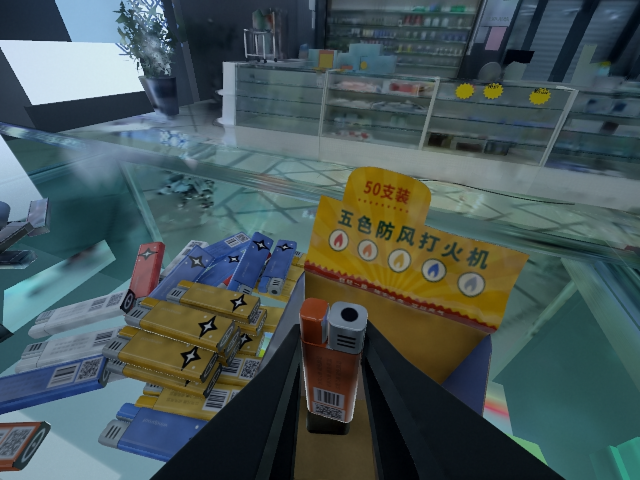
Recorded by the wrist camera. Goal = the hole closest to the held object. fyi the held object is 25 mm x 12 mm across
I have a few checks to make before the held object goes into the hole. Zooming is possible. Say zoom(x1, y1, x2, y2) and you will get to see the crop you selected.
zoom(270, 310, 430, 470)
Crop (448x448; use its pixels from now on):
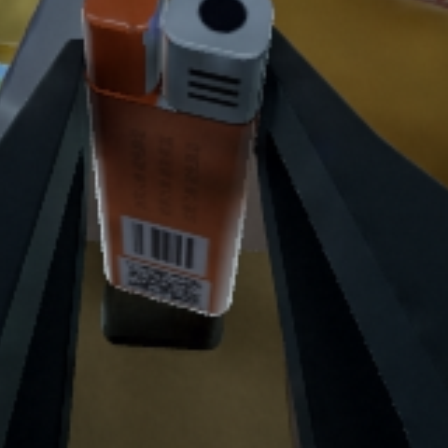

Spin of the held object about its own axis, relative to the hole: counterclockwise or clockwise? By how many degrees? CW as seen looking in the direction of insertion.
13 degrees clockwise

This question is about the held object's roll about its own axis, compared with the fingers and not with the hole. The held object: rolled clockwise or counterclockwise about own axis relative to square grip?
clockwise

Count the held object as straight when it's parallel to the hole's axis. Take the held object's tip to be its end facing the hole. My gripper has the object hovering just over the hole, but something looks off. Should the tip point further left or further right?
Further left.

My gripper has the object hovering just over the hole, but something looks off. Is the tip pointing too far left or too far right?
Too far right.

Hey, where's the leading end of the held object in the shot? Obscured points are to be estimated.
(170, 268)

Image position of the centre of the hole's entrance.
(162, 311)

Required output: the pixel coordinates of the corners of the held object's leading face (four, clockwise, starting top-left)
(117, 220), (238, 253), (228, 321), (100, 284)

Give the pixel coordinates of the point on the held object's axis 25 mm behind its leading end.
(171, 209)

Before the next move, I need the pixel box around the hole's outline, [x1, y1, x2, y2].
[99, 274, 224, 351]

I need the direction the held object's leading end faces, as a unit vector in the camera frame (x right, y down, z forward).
[0.02, 0.80, 0.60]

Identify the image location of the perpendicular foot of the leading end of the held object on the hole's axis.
(169, 270)

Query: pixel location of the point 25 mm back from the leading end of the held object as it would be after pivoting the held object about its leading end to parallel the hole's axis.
(180, 210)

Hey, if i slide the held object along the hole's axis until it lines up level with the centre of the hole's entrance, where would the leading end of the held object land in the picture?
(163, 310)
